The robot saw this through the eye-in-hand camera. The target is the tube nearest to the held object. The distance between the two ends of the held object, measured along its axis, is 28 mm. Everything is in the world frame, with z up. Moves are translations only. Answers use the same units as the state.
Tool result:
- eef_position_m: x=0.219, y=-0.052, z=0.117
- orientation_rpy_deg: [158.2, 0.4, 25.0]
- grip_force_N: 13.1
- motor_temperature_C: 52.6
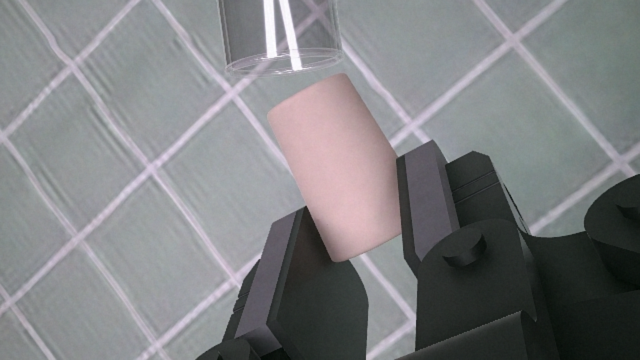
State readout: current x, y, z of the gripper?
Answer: x=0.219, y=-0.052, z=0.117
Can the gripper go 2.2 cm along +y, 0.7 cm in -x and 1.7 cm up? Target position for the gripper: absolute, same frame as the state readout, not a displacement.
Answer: x=0.212, y=-0.030, z=0.134
